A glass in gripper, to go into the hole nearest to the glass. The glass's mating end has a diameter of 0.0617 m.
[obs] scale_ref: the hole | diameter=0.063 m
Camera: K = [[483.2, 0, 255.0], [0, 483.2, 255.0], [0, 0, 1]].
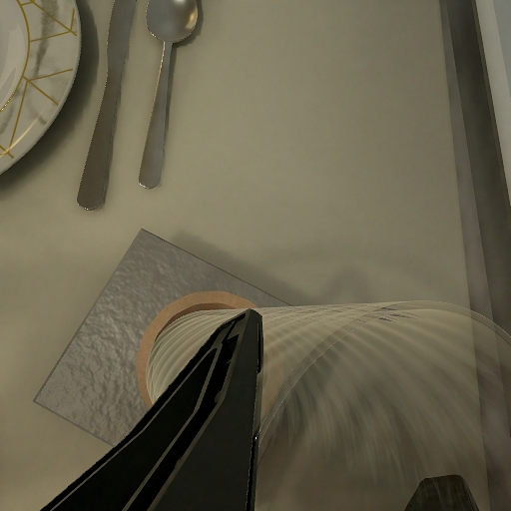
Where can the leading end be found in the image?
(204, 369)
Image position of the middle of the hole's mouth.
(210, 362)
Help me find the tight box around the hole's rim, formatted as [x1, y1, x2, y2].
[149, 303, 271, 427]
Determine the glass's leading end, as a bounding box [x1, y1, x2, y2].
[145, 310, 258, 429]
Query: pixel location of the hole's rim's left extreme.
(148, 362)
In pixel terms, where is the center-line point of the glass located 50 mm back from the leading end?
(242, 393)
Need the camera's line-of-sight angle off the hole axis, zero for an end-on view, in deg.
5°
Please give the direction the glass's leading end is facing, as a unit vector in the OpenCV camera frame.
[-0.39, 0.03, 0.92]
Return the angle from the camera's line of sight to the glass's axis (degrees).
21°
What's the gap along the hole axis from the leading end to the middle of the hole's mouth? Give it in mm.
Hard to tell when looking along the axis: roughly 5 to 32 mm. A look from the side would help.
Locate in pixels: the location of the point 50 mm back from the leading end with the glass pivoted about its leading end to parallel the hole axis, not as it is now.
(197, 361)
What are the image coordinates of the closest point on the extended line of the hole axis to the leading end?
(209, 360)
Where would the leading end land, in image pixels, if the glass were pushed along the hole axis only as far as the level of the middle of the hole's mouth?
(206, 371)
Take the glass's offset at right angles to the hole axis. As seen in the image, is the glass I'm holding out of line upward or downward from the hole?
downward
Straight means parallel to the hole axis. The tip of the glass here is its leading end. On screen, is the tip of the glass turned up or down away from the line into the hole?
up
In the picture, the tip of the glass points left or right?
left
